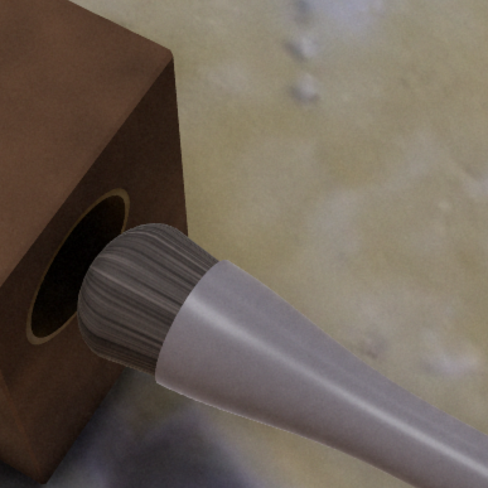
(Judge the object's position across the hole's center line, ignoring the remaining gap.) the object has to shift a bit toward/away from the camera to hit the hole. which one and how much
away, 1.7 mm

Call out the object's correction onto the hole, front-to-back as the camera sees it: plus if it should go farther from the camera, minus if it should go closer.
+1.7 mm

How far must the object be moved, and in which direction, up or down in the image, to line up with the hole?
0.6 mm down

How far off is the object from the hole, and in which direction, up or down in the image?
0.6 mm up

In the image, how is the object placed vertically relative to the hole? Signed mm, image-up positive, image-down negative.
+0.6 mm
